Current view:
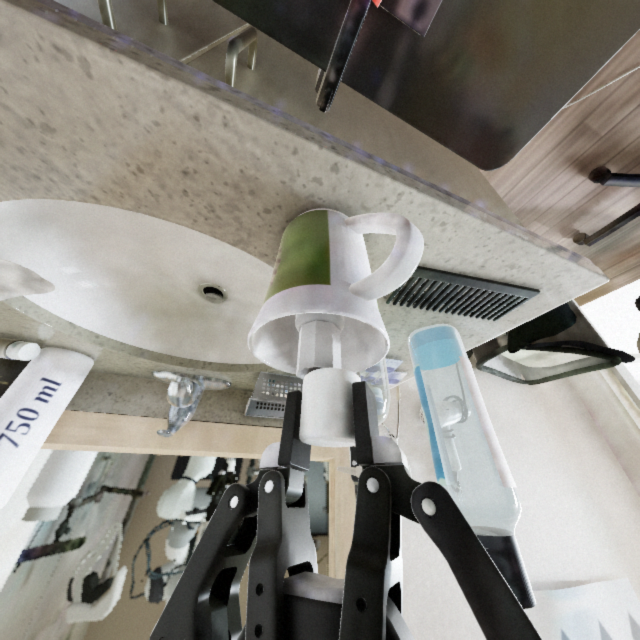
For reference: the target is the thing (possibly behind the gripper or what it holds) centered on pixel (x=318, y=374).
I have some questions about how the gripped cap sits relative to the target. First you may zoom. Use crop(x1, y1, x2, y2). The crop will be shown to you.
crop(260, 340, 420, 500)
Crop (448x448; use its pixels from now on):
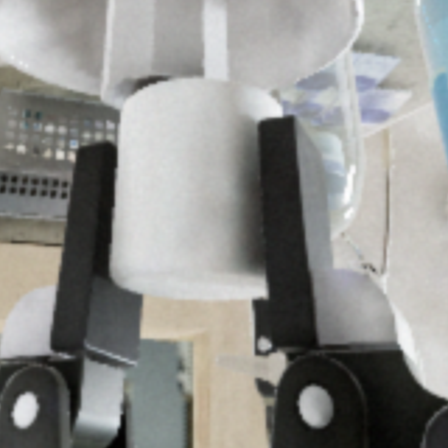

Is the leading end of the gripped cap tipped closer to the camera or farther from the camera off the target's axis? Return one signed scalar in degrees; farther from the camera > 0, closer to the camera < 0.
+3

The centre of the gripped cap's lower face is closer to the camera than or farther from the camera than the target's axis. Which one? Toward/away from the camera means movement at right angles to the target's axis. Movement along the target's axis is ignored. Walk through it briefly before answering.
Leading end at (201, 109), target at (163, 97)
Gap along the axis ≈ 4.2 mm
Pushed straight on, it lands at (201, 90)
Its miss has a component of 7.7 px closer to the camera
Scale that way ≈ 1.69 px/mm
Offset = 7.7 / 1.69 = 4.6 mm
=> Closer

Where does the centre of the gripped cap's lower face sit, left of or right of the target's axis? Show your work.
Leading end at (201, 109), target at (163, 97)
Gap along the axis ≈ 4.2 mm
Pushed straight on, it lands at (201, 90)
Its miss has a component of 37.8 px right
Scale that way ≈ 4.53 px/mm
Offset = 37.8 / 4.53 = 8.3 mm
=> Right
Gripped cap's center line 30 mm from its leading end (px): (200, 262)
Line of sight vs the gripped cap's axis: 67 degrees
